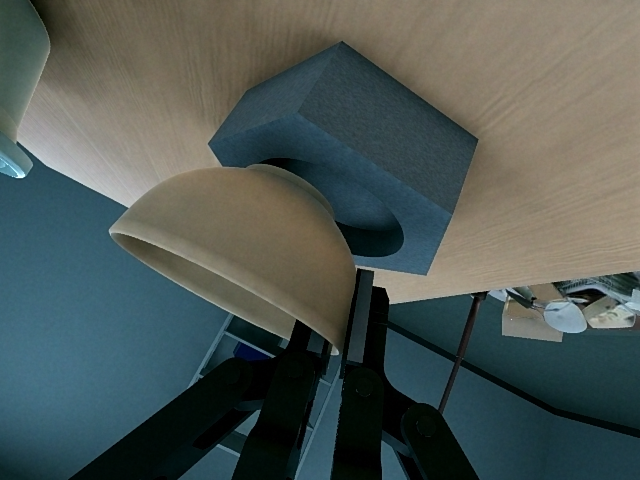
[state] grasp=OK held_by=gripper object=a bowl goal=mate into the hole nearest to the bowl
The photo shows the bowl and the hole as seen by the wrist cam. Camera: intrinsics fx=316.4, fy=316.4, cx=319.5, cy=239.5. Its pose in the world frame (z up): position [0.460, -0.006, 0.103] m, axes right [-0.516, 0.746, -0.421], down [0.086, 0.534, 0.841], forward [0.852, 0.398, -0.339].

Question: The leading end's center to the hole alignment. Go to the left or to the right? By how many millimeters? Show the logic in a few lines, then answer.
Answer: Leading end at (288, 200), hole at (324, 215)
Gap along the axis ≈ 5.2 mm
Pushed straight in, it lands at (293, 191)
Its miss has a component of 38.6 px to the left
Scale that way ≈ 2.04 px/mm
Offset = 38.6 / 2.04 = 18.9 mm
So: Right, 18.9 mm
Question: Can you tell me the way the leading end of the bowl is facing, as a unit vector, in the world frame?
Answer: [0.04, 0.02, -1.00]
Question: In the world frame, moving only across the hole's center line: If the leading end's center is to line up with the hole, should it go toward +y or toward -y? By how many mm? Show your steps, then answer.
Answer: Move to the right ≈ 18.9 mm, along [-0.34, 0.94, 0.00]
Move away from the viewer ≈ 6.7 mm, along [0.94, 0.34, 0.00]
y: 18.9 × 0.94 + 6.7 × 0.34 = 20.0 mm
So: +y, 20.0 mm
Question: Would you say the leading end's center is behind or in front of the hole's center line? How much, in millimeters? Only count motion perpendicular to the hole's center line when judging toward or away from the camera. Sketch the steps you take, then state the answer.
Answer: Leading end at (288, 200), hole at (324, 215)
Gap along the axis ≈ 5.2 mm
Pushed straight in, it lands at (293, 191)
Its miss has a component of 5.7 px toward the viewer
Scale that way ≈ 0.85 px/mm
Offset = 5.7 / 0.85 = 6.7 mm
So: In front, 6.7 mm
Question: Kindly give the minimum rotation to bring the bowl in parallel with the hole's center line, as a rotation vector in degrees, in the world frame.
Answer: [-1, 2, 0]
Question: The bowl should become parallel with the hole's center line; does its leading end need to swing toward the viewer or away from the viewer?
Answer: Toward
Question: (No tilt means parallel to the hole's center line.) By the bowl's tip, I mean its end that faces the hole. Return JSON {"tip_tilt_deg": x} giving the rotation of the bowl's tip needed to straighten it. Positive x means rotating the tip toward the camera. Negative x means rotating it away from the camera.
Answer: {"tip_tilt_deg": 3}
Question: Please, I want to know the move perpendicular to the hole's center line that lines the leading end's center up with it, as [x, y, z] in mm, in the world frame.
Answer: [-0.1, 20.1, 0.0]
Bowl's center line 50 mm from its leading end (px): (233, 294)
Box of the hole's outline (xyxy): [251, 157, 403, 257]
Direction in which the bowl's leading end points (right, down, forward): [0.41, -0.82, 0.38]
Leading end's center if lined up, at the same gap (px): (319, 224)
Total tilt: 3 degrees
